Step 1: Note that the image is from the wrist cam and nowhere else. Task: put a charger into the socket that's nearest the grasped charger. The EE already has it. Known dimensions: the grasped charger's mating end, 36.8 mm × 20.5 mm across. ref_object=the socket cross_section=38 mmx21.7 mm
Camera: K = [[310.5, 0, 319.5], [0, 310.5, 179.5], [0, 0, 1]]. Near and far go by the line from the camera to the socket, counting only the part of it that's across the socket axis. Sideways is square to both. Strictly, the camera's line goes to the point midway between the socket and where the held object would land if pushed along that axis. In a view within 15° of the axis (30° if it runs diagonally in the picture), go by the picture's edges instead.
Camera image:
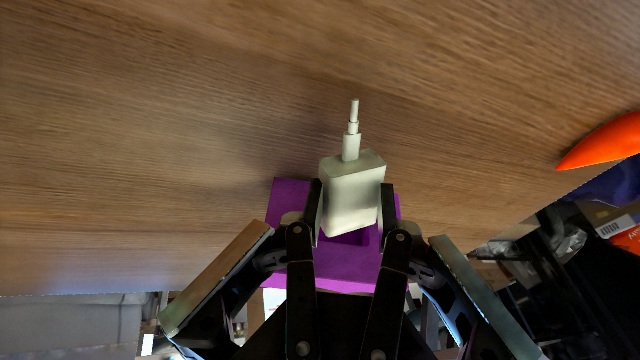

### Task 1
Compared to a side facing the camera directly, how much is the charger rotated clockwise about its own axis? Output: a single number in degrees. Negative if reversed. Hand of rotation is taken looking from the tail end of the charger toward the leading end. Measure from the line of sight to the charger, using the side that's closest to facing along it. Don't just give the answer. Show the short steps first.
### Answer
Across its leading end, its midline runs from (336, 232) to (354, 227)
Square to the camera, that would run from (335, 228) to (355, 231)
So it's rolled about 31° counterclockwise
=> -31
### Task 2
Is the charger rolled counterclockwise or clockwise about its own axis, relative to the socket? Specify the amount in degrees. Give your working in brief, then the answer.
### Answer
Across its leading end, its midline runs from (336, 232) to (354, 227)
Matched to the socket, that would run from (335, 229) to (355, 230)
So it's rolled about 26° counterclockwise
=> Counterclockwise, 26 degrees
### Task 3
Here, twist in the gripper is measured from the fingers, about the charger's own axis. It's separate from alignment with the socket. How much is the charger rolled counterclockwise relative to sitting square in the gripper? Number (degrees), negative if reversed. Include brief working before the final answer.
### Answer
Across its leading end, its midline runs from (336, 232) to (354, 227)
Square in the fingers, that would run from (335, 228) to (355, 230)
So it's rolled about 30° counterclockwise
=> 30
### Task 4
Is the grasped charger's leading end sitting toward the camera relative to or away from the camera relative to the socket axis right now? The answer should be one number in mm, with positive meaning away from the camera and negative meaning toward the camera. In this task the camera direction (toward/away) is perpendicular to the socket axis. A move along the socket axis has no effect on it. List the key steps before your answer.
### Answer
Leading end at (345, 229), socket at (343, 230)
Gap along the axis ≈ 6.8 mm
Pushed straight in, it lands at (343, 234)
Its miss has a component of 4.1 px toward the camera
Scale that way ≈ 1.22 px/mm
Offset = 4.1 / 1.22 = 3.4 mm
=> -3.4
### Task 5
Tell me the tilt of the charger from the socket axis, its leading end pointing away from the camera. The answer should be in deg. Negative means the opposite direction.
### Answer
-11
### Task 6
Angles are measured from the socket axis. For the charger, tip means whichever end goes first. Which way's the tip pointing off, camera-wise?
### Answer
Toward the camera.
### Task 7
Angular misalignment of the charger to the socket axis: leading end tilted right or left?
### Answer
Right
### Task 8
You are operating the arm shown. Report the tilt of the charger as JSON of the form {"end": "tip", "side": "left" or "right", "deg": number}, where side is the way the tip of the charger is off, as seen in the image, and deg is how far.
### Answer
{"end": "tip", "side": "right", "deg": 11}
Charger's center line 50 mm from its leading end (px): (351, 171)
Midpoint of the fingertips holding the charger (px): (350, 190)
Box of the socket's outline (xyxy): [315, 213, 369, 247]
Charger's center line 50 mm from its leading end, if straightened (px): (362, 187)
